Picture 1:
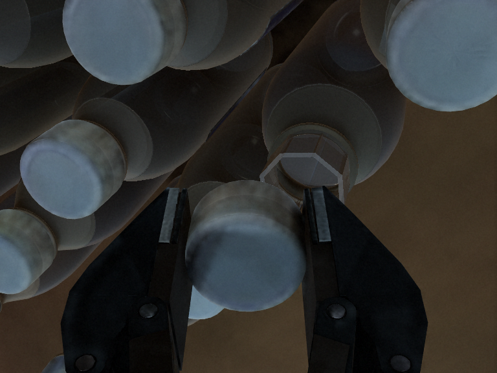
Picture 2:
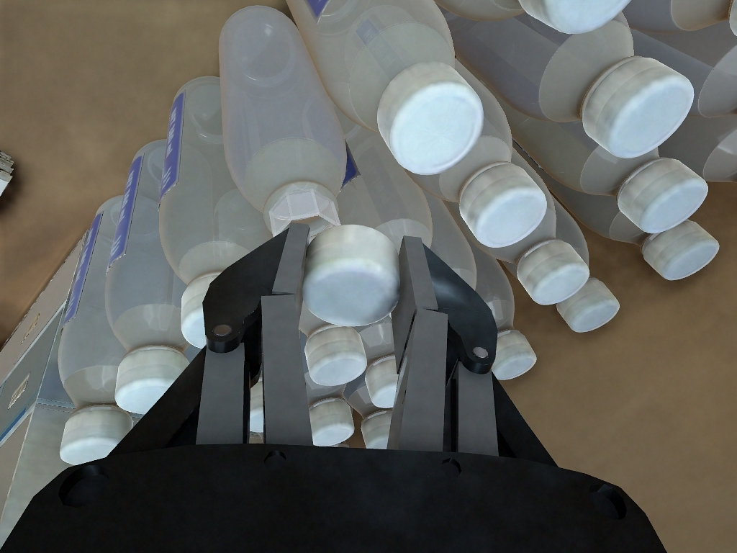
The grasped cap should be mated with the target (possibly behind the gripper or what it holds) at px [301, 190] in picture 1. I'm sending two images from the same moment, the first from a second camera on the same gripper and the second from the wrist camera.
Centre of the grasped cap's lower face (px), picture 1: [247, 228]
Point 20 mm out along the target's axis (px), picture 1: [287, 226]
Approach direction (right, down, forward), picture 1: [0.28, -0.47, 0.84]
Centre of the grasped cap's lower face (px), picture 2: [352, 259]
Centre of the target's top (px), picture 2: [308, 240]
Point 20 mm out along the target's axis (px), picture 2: [318, 279]
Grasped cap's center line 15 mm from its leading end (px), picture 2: [350, 292]
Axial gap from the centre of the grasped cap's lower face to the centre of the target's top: 16.8 mm
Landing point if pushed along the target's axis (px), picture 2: [341, 228]
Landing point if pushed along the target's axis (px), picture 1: [262, 199]
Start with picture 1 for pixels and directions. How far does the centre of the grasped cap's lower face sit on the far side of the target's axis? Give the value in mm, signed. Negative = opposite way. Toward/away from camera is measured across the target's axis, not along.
8.9
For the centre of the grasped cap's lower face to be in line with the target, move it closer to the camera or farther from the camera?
Closer
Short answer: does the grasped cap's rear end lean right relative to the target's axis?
Yes
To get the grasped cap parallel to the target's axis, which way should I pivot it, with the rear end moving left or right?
Left
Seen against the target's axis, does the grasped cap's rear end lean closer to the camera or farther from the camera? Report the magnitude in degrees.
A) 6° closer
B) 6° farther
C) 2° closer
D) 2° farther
A
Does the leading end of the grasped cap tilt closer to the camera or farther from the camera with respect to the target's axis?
Farther
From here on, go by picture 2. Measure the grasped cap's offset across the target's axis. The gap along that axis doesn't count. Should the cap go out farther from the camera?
Yes
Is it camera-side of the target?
Yes.
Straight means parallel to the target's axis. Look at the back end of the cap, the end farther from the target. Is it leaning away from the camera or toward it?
Toward it
